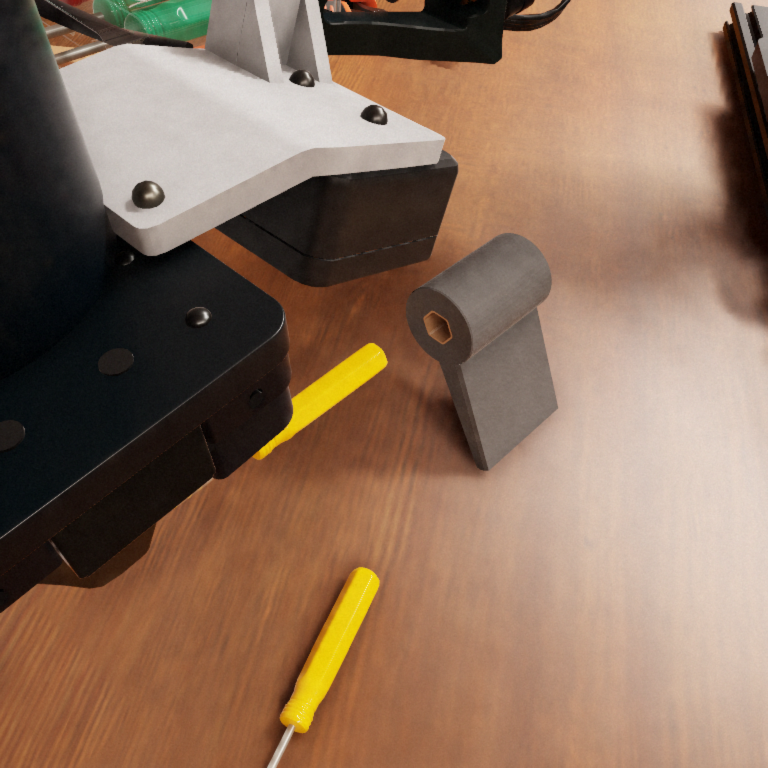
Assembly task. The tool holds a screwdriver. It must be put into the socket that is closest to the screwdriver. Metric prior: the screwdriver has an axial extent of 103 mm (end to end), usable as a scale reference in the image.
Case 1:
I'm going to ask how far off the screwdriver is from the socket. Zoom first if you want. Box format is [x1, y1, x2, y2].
[270, 220, 490, 440]
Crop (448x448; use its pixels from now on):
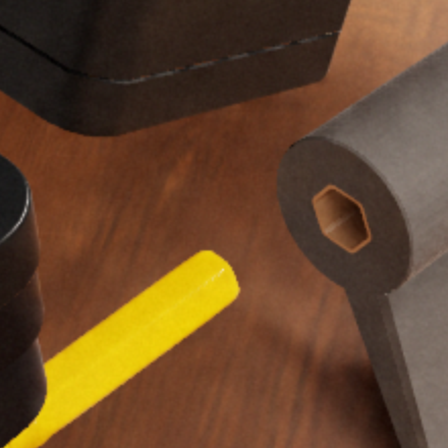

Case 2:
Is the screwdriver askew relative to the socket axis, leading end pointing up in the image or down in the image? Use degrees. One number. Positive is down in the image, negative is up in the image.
-1

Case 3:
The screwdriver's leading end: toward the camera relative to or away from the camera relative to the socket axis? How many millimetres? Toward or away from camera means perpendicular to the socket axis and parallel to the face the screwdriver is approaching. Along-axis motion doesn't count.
2.8 mm toward

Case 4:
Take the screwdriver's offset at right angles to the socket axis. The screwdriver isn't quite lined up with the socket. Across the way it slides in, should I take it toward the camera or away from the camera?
away

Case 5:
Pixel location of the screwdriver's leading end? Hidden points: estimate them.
(223, 271)

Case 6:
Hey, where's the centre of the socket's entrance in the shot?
(341, 219)

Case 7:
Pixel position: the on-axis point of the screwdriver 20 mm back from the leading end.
(129, 340)

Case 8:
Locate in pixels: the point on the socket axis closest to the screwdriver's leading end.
(229, 298)
